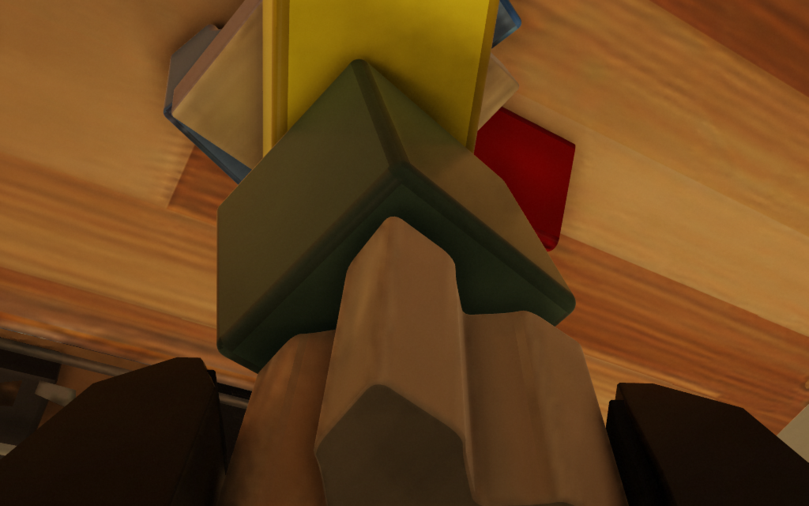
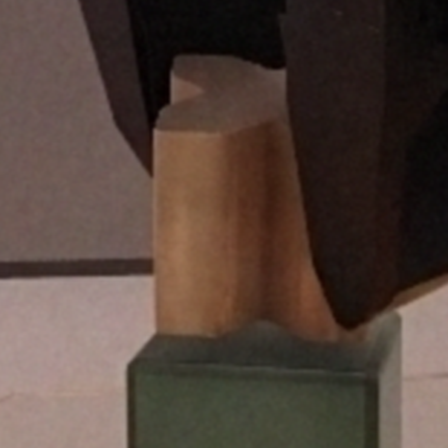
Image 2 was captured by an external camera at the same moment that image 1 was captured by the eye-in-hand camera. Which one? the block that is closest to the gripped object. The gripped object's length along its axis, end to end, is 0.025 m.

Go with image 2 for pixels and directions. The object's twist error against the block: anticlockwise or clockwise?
The twist error is anticlockwise.
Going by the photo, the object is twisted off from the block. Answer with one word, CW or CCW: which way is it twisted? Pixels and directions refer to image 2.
CCW
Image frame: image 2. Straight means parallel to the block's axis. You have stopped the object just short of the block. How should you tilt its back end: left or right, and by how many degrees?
Left, 2°
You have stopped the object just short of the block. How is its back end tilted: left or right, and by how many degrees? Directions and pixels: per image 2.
Right, 2°
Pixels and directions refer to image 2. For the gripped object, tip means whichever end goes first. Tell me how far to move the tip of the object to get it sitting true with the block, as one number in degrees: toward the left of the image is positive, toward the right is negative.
-2°
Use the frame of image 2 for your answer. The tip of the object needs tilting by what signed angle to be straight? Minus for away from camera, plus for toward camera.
+14°
